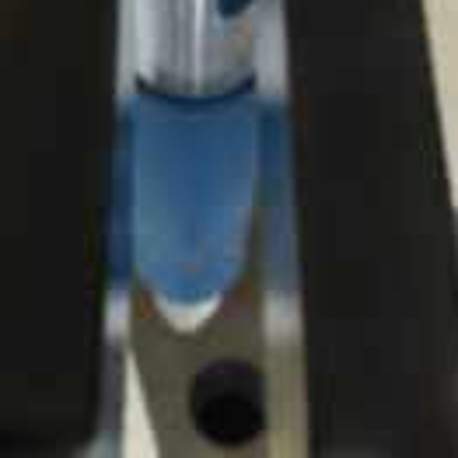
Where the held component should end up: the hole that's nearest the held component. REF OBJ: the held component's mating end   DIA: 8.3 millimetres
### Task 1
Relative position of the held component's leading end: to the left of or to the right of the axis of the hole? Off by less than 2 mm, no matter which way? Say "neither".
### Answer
left
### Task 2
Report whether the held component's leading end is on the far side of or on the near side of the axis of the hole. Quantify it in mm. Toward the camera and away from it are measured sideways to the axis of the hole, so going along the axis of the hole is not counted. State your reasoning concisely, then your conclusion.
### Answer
Leading end at (186, 315), hole at (228, 401)
Gap along the axis ≈ 12.4 mm
Pushed straight in, it lands at (192, 352)
Its miss has a component of 54.2 px to the far side
Scale that way ≈ 9.17 px/mm
Offset = 54.2 / 9.17 = 5.9 mm
Answer: 5.9 mm to the far side
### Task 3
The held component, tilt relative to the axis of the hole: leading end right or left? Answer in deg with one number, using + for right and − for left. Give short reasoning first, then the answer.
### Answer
Leading end at (186, 315)
50 mm back along its center line: (187, 88)
If it were straight, that would be at (148, 87)
The difference has a component of 38.3 px right
At about 13.03 px/mm, that's 38.3 / 13.03 = 2.9 mm
Its rear end leans asin(2.9 / 50) = 3° that way, so its leading end points left
Answer: -3
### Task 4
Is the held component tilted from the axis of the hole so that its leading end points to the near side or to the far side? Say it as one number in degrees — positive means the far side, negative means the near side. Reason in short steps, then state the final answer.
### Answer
If it were straight, the held component would be seen about 19° from end-on
It's seen about 19° from end-on
Its rear end leans 19 - 19 = 0°
Answer: 0
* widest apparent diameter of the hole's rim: 89 px
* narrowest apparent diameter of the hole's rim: 82 px
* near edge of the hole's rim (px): (235, 446)
